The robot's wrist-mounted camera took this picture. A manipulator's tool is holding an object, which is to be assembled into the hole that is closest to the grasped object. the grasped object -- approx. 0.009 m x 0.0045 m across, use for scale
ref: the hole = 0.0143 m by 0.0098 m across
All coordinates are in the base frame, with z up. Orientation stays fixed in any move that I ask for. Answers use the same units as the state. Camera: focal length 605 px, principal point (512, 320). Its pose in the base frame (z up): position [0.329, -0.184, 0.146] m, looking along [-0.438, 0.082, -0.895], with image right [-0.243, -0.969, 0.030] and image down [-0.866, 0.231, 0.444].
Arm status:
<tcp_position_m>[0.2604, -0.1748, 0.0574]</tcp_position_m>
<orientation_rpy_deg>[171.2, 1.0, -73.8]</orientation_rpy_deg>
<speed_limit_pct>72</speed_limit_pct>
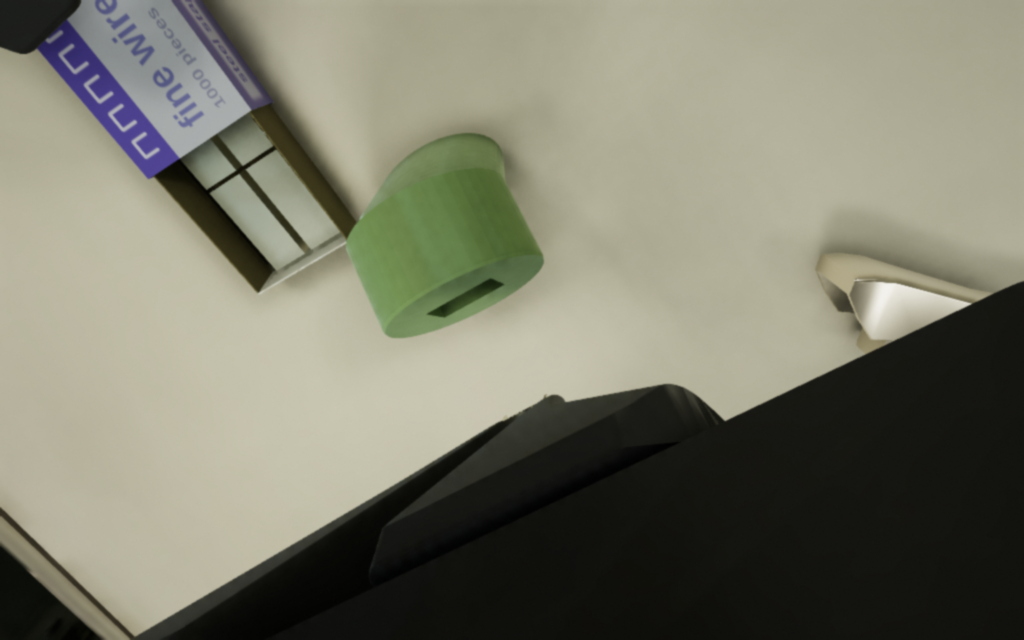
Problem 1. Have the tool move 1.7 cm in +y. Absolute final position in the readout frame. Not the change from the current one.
[0.2604, -0.1578, 0.0574]

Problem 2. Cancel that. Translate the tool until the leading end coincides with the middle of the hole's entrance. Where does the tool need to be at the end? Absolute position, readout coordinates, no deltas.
[0.2768, -0.1681, 0.0409]

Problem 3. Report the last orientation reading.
[171.2, 1.0, -73.8]
